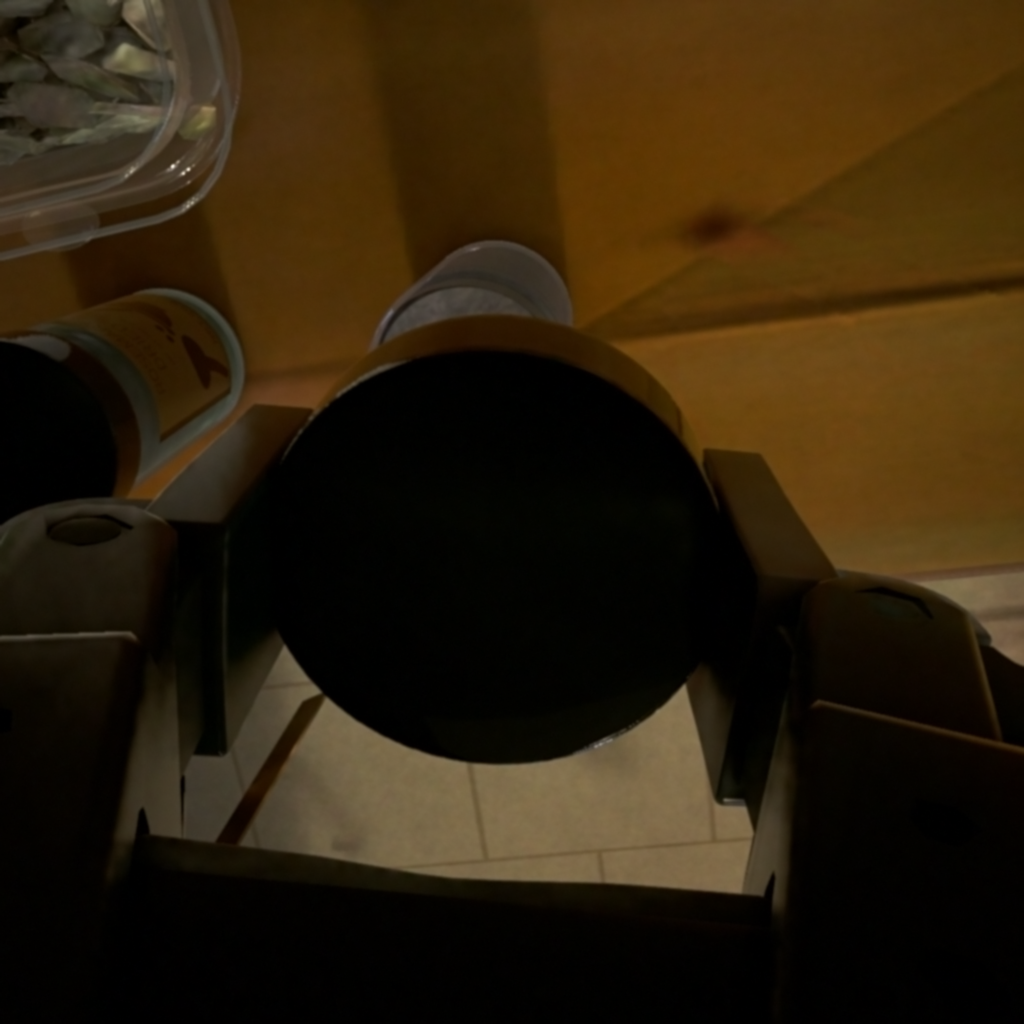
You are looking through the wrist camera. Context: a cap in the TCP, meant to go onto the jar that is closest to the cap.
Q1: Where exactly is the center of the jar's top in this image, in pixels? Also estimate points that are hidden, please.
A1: (467, 380)

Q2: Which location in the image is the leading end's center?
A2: (499, 521)

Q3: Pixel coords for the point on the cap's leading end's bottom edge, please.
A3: (502, 695)

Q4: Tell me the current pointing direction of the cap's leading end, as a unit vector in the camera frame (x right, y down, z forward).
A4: [0.06, -0.43, 0.90]

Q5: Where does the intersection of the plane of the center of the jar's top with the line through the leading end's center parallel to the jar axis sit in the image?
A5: (531, 350)

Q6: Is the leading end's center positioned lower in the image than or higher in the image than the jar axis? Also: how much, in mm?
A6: Higher, 6.0 mm

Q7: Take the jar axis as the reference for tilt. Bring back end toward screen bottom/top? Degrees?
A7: Toward screen top, 5.9°

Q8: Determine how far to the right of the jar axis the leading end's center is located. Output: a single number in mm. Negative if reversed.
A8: +12.8

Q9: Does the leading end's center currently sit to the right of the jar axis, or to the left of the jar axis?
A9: Right

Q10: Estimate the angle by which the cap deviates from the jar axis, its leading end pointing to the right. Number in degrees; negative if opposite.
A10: +0.7

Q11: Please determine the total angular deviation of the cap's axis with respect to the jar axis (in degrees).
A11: 6.0 degrees
